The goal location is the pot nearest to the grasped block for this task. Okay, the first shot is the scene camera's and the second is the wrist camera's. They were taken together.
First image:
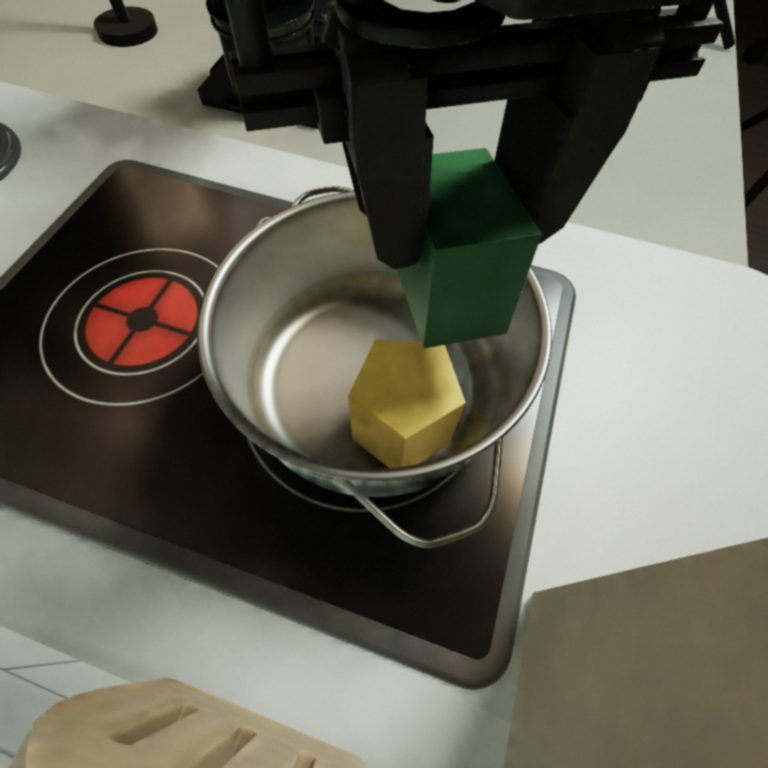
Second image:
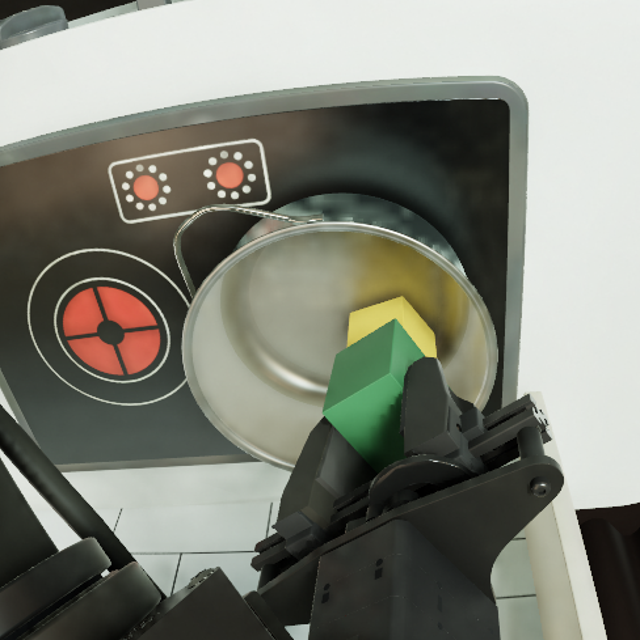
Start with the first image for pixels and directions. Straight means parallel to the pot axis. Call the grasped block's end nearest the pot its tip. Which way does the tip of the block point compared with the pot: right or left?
Right

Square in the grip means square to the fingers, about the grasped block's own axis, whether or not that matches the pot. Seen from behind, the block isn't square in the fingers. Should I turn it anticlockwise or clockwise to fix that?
anticlockwise

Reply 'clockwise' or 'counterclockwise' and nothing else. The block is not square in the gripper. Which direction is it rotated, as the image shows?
clockwise

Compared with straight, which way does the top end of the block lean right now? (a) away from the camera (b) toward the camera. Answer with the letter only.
a

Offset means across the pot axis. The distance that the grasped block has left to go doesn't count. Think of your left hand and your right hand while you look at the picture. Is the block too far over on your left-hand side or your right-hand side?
It's too far over on the right-hand side.

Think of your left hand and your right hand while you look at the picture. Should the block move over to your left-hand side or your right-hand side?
It should move over to the left-hand side.
